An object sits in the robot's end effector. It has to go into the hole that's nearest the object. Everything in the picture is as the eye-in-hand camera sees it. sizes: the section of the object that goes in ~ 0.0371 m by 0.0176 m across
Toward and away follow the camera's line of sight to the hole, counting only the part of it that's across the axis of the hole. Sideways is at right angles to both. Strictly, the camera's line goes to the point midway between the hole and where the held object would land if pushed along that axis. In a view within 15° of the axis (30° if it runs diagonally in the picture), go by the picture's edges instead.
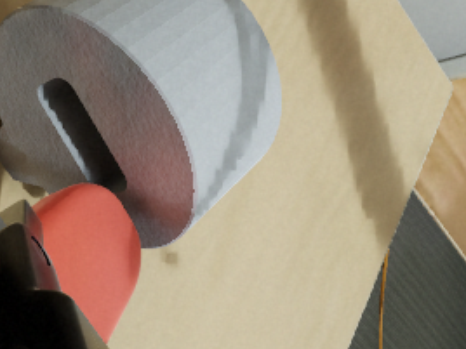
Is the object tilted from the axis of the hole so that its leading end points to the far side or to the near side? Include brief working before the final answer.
If it were straight, the object would be seen about 60° from end-on
It's seen about 39° from end-on
Its rear end leans 60 - 39 = 21° to the near side, so its leading end points to the far side
=> Far side
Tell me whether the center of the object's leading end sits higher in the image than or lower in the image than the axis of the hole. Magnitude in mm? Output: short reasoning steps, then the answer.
Leading end at [108, 218], hole at [81, 138]
Gap along the axis ≈ 7.6 mm
Pushed straight in, it lands at [124, 203]
Its miss has a component of 77.8 px toward the bottom of the picture
Scale that way ≈ 3.38 px/mm
Offset = 77.8 / 3.38 = 23.0 mm
=> 23.0 mm lower
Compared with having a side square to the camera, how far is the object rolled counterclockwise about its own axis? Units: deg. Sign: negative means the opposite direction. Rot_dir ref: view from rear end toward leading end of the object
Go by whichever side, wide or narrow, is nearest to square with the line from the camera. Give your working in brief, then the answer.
Across its leading end, its midline runs from [92, 192] to [124, 243]
Square to the camera, that would run from [83, 198] to [133, 237]
So it's rolled about 26° clockwise
=> -26
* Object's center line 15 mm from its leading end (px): [86, 245]
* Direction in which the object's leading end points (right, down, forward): [0.42, -0.46, 0.78]
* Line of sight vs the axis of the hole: 58°
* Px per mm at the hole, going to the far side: 1.8
